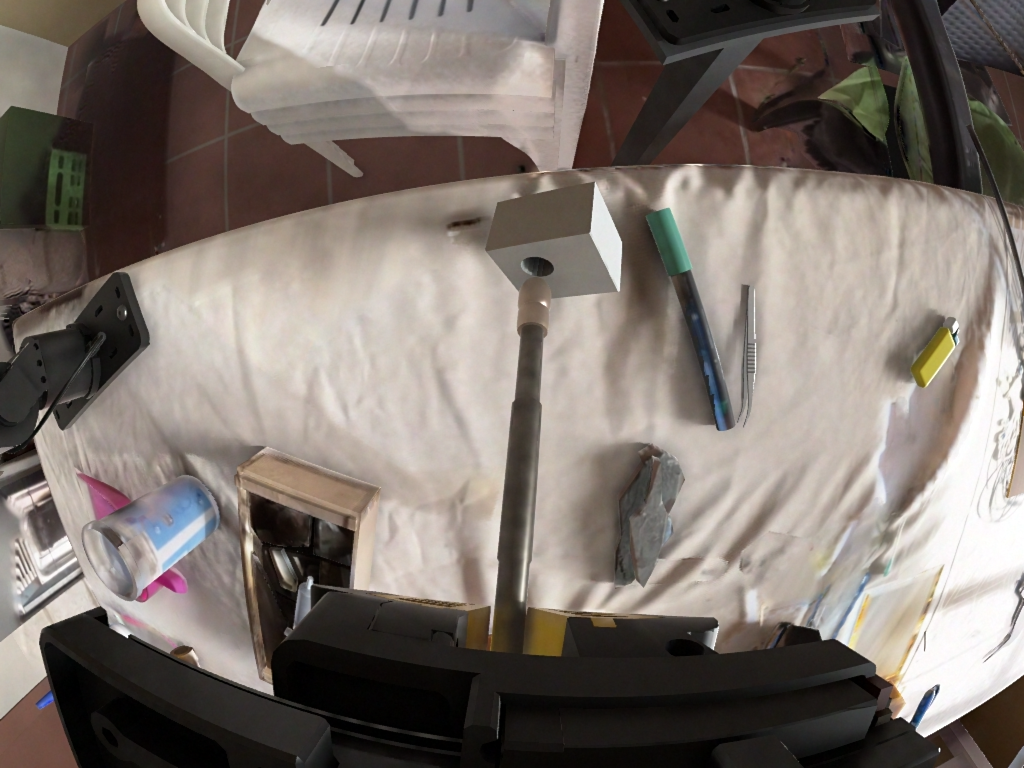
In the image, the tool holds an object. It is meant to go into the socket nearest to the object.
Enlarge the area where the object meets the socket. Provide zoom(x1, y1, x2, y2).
zoom(450, 220, 630, 400)
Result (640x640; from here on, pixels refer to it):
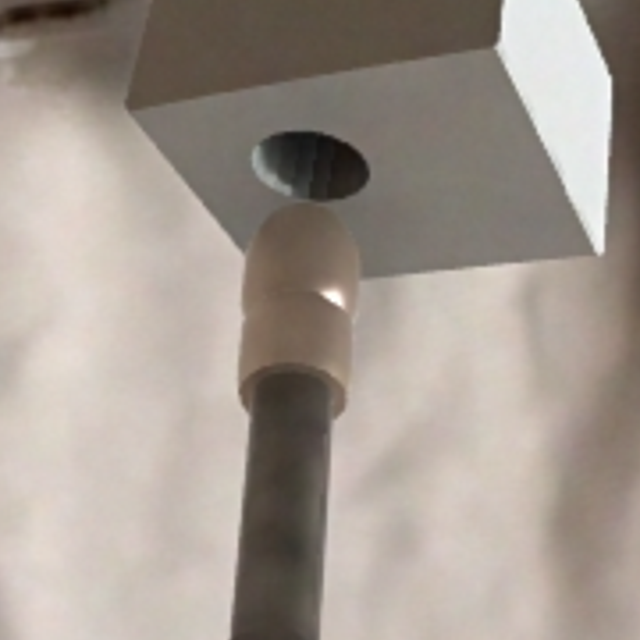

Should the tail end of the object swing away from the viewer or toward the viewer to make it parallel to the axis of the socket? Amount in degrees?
11.0° away

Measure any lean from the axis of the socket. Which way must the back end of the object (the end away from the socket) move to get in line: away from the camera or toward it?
Away from the camera

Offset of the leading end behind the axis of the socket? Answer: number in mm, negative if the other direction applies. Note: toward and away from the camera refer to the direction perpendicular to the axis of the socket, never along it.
2.9

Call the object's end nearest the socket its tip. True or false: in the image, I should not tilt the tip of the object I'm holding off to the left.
True

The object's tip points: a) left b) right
a

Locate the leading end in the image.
[305, 226]

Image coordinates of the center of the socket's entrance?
[310, 166]

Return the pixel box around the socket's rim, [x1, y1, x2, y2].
[252, 130, 369, 201]

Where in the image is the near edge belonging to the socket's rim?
[316, 131]

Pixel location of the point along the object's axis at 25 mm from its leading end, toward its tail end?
[293, 392]

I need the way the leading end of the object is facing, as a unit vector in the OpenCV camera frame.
[0.08, -0.84, 0.53]

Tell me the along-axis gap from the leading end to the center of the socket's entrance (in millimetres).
6.6

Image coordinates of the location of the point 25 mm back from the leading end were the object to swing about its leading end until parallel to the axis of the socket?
[272, 414]

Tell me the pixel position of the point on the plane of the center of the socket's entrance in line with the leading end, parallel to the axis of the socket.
[312, 181]
